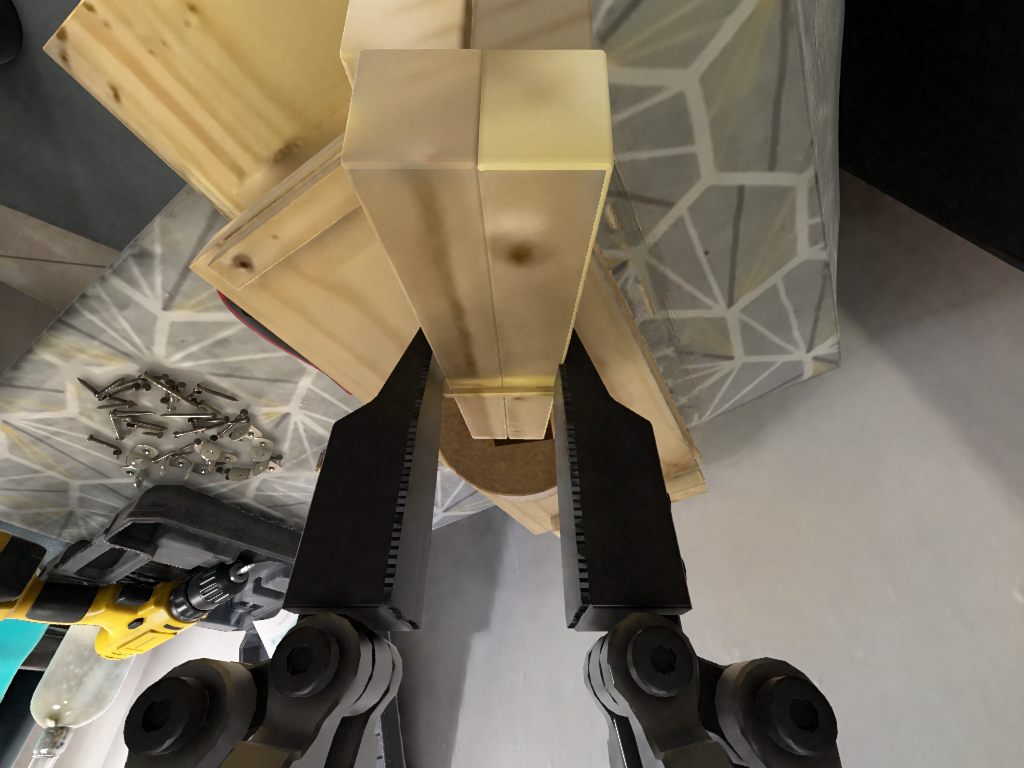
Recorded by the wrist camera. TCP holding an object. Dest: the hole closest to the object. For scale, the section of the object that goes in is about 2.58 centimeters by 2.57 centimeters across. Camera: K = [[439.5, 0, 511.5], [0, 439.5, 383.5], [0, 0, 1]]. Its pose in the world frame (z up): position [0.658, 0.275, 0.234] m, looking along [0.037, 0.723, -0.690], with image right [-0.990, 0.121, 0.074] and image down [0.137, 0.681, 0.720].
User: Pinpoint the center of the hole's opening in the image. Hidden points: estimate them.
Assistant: (515, 406)
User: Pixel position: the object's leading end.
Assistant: (505, 401)
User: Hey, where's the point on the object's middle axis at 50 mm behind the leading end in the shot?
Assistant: (499, 340)
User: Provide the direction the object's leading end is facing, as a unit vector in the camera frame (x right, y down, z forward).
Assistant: [0.01, 0.32, 0.95]
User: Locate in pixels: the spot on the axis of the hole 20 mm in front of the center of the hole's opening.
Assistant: (510, 391)
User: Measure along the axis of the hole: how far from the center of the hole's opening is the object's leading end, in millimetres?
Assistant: 15.6 mm
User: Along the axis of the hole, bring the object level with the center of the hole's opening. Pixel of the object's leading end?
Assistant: (509, 412)
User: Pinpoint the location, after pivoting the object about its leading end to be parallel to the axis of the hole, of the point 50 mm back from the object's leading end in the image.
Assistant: (485, 342)
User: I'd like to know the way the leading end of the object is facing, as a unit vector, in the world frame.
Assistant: [0.07, 0.90, -0.43]
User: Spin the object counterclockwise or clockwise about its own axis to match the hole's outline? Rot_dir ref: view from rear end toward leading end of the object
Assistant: counterclockwise
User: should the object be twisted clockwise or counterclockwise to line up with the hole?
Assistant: counterclockwise
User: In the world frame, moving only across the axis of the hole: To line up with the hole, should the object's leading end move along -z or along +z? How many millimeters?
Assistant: -z, 1.7 mm
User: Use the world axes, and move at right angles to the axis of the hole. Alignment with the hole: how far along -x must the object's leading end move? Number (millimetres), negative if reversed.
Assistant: 2.4
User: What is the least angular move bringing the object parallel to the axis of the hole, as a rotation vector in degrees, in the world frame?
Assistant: [0, 2, 3]
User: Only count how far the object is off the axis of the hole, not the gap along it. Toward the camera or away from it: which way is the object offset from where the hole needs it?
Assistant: Toward
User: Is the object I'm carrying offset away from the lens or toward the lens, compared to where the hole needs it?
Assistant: It's offset toward the lens.
